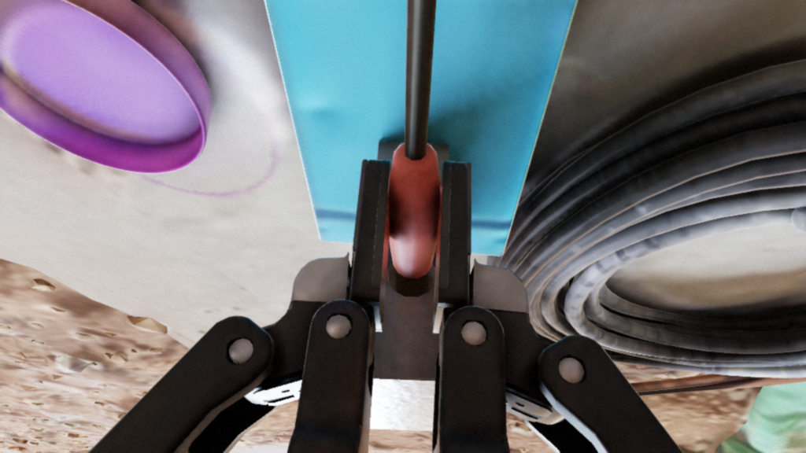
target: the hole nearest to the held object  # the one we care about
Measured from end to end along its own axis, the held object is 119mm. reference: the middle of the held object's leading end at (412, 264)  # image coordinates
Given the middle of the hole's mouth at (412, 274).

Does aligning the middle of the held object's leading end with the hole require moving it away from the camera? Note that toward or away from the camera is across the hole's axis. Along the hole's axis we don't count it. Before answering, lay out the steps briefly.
Leading end at (412, 264), hole at (412, 274)
Gap along the axis ≈ 2.0 mm
Pushed straight in, it lands at (412, 267)
Its miss has a component of 6.9 px away from the camera
Scale that way ≈ 2.87 px/mm
Offset = 6.9 / 2.87 = 2.4 mm
Final answer: No

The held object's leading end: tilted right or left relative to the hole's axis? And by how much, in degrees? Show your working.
Leading end at (412, 264)
50 mm back along its center line: (416, 154)
If it were straight, that would be at (415, 154)
The difference has a component of 1.0 px right
At about 4.46 px/mm, that's 1.0 / 4.46 = 0.2 mm
Its tail end leans asin(0.2 / 50) = 0° that way
Final answer: 0°
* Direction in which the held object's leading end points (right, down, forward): [0.00, 0.56, 0.83]
